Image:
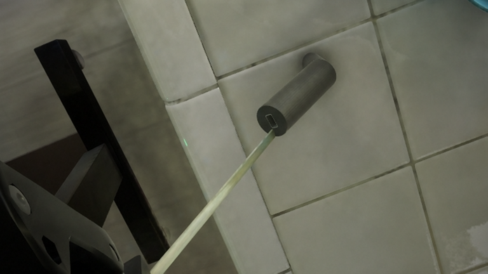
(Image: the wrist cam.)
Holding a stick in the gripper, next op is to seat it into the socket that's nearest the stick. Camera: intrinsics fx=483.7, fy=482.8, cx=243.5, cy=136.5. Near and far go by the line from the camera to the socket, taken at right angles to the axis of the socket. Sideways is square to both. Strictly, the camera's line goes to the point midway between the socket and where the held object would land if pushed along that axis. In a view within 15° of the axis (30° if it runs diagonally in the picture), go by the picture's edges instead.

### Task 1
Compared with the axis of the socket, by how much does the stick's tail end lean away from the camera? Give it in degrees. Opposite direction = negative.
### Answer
-13
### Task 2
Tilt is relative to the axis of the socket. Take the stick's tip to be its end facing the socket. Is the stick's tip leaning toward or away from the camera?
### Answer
It's leaning away from the camera.
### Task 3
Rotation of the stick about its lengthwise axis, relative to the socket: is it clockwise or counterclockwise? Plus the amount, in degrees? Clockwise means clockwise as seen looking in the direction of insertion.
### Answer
Unclear from this view: probably between 19° clockwise and 19° counterclockwise. A closer look or another angle would help.
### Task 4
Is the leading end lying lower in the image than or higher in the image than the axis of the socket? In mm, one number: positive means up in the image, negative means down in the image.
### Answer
-5.4
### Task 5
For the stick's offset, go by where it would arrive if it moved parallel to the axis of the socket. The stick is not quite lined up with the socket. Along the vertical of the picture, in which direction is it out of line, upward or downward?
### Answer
Downward
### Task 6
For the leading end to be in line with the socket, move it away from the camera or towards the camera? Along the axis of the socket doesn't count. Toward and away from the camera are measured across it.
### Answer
towards
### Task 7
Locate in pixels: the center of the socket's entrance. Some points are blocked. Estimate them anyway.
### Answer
(271, 121)
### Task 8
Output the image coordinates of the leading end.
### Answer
(273, 133)
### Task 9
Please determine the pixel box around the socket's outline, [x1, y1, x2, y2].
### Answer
[265, 114, 277, 127]
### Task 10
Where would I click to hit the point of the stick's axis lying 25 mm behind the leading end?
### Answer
(255, 154)
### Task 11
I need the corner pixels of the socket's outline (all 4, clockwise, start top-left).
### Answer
(265, 116), (271, 114), (277, 126), (272, 127)
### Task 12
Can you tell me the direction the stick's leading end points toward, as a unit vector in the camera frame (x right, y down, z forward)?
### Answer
[0.41, -0.44, 0.80]
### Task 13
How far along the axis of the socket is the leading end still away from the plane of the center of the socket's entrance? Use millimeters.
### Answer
1.4 mm
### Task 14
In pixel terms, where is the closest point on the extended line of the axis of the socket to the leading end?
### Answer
(270, 122)
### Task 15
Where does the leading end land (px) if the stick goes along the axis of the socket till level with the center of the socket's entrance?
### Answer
(274, 131)
